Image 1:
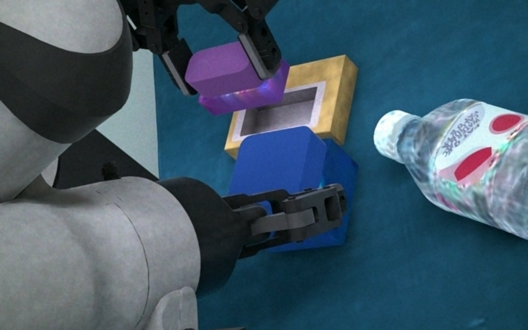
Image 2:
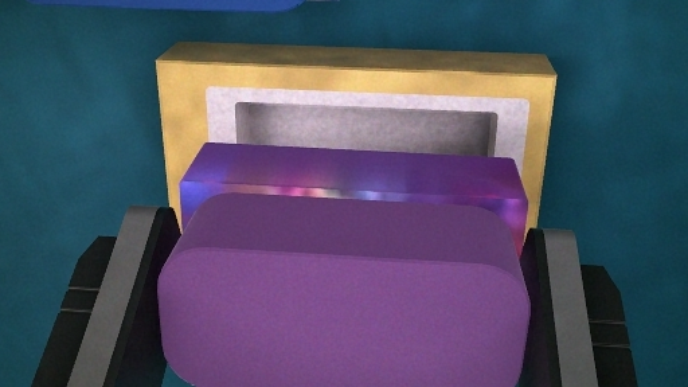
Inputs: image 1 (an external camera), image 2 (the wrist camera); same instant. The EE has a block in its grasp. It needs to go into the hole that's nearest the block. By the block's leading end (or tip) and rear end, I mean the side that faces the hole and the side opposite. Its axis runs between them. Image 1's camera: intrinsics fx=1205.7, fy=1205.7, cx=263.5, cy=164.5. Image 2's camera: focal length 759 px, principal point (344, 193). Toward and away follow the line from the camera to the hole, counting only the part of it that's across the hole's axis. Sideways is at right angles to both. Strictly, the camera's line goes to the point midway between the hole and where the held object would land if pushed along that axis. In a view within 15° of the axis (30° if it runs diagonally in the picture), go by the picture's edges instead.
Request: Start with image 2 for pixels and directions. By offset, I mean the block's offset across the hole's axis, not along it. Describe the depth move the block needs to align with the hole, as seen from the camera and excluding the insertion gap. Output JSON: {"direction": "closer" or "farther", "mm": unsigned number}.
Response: {"direction": "farther", "mm": 2.8}

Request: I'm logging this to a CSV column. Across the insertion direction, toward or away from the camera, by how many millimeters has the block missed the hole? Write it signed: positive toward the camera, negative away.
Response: 2.8

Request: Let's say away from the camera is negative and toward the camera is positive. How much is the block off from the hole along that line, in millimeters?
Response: +2.8 mm
